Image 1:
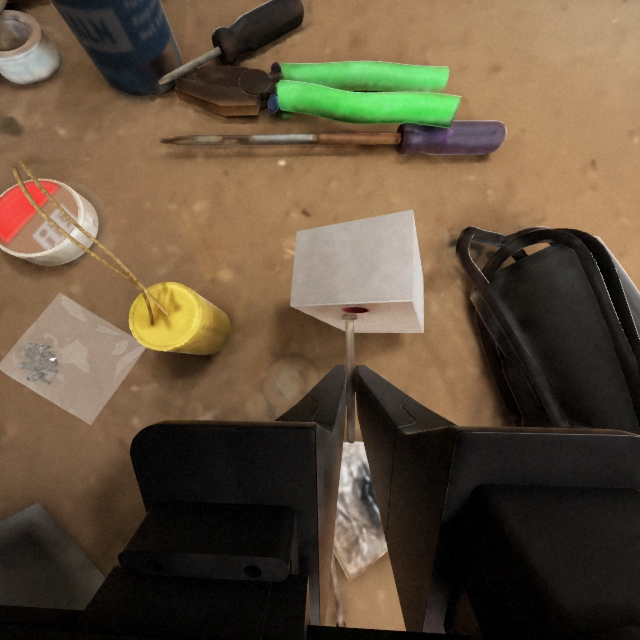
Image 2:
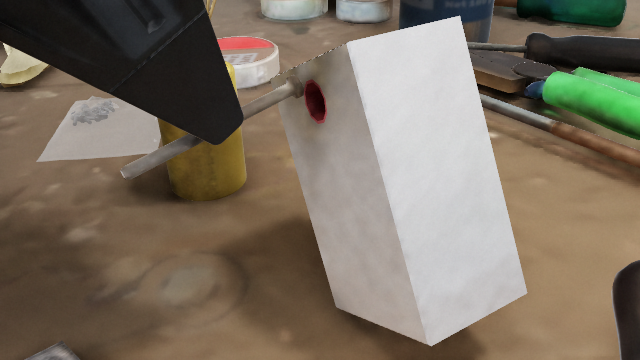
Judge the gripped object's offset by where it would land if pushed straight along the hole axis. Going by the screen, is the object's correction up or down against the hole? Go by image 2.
The correction is down on the screen.
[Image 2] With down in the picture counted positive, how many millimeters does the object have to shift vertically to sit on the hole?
6.0 mm
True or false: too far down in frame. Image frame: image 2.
False
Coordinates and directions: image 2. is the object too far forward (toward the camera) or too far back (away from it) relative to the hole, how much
too far back, 1.0 mm
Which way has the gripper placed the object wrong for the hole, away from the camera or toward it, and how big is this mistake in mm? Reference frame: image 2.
Away from the camera, 1.0 mm.
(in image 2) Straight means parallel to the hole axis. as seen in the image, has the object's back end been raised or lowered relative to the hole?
it's been lowered.
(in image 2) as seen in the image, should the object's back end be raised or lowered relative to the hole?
it should be raised.
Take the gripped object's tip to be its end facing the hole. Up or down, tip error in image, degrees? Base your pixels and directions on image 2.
Up 11°
